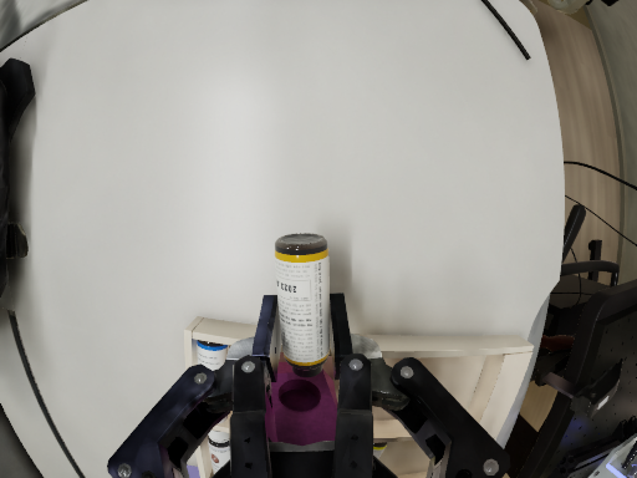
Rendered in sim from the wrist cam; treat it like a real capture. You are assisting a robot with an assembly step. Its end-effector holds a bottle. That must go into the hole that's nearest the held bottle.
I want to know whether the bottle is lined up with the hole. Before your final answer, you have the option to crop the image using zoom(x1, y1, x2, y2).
zoom(220, 210, 450, 440)
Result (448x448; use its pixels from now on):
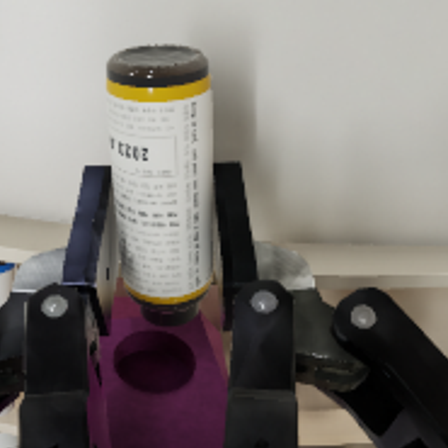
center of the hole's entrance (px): [154, 360]
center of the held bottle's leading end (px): [169, 307]
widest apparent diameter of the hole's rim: 83 px
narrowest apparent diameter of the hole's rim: 63 px
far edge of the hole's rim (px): [158, 330]
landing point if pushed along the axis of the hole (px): [161, 360]
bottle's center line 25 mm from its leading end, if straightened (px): [179, 238]

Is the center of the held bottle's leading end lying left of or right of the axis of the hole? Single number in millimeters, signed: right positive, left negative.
+2

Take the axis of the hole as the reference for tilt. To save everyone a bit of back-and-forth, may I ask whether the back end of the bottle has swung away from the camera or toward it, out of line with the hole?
Away

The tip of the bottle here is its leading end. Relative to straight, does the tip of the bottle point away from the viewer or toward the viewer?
toward

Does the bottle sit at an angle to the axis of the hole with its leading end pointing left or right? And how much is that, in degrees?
8.5 degrees right

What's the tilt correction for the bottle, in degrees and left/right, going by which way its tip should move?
8.5° left
